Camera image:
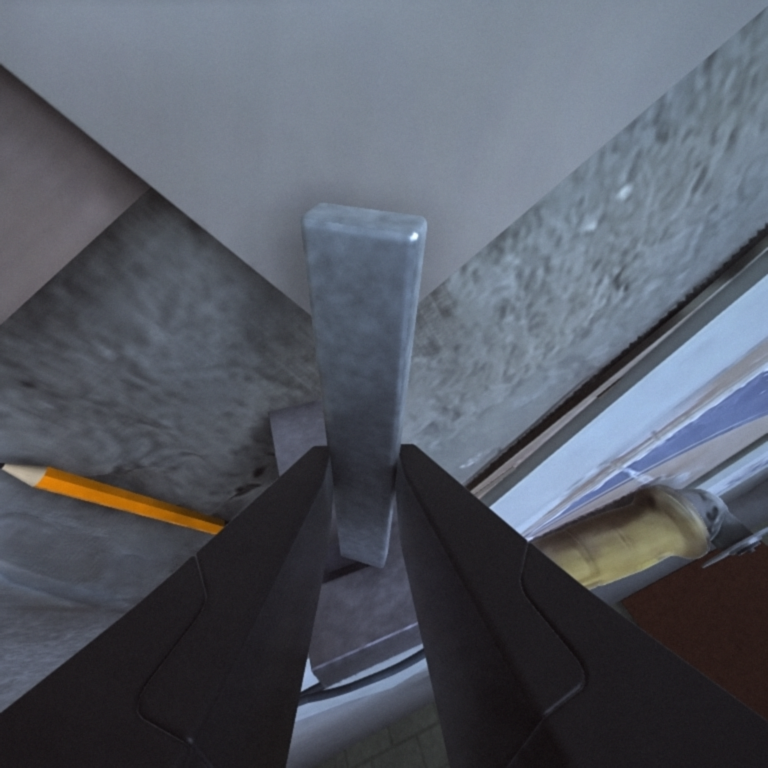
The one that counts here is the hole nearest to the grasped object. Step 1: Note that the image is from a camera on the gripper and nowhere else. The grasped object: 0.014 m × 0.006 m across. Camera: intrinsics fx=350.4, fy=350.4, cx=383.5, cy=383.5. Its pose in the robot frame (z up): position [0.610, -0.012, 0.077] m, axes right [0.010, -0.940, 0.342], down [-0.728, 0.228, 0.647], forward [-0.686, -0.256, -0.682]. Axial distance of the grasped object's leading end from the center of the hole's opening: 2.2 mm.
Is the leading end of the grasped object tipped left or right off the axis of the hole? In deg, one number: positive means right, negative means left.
-1
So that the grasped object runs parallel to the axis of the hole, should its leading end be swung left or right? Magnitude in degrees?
1° right
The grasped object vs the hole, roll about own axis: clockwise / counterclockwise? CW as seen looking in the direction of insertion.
Clockwise
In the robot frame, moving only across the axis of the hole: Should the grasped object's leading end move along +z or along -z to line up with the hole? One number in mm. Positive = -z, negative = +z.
2
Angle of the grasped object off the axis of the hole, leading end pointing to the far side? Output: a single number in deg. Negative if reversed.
1
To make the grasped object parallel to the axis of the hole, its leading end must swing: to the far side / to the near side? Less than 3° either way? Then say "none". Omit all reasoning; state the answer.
none
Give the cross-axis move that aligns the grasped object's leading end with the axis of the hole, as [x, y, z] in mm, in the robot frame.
[0.0, 6.0, -1.9]
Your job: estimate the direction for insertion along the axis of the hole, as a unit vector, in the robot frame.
[-1.00, 0.00, 0.00]
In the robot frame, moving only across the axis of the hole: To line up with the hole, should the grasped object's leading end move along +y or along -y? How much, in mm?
6 mm +y
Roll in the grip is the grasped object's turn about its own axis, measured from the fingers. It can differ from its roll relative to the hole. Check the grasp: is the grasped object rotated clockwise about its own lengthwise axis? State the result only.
Yes
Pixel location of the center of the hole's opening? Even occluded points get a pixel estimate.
(344, 556)
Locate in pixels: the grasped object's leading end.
(364, 553)
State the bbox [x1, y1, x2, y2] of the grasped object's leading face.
[339, 537, 388, 570]
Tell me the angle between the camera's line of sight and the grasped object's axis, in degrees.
20
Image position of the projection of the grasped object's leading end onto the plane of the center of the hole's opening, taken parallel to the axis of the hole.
(364, 556)
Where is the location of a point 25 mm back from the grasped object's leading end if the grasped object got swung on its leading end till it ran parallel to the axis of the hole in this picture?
(361, 515)
